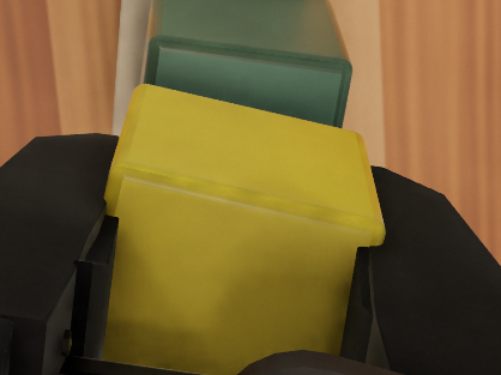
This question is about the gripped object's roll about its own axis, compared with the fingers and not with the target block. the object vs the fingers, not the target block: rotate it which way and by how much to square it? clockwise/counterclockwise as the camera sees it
counterclockwise, 6°

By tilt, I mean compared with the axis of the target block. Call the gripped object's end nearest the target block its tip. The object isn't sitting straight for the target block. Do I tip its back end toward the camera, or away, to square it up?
Away

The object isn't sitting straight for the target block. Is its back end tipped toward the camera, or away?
Toward

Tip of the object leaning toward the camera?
No

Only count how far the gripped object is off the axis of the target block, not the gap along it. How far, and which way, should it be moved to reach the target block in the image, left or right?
2.1 mm right

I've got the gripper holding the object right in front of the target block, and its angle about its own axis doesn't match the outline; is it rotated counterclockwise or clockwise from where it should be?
It's rotated 5° clockwise from where it should be.

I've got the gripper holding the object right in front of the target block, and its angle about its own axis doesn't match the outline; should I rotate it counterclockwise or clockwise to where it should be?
Rotate it 5° counterclockwise.

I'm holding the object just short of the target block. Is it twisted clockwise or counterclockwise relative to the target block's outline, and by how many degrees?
Clockwise, 5 degrees.

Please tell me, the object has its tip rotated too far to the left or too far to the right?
Too far to the right.

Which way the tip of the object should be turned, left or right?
It should be turned to the left.

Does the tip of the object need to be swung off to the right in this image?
No.
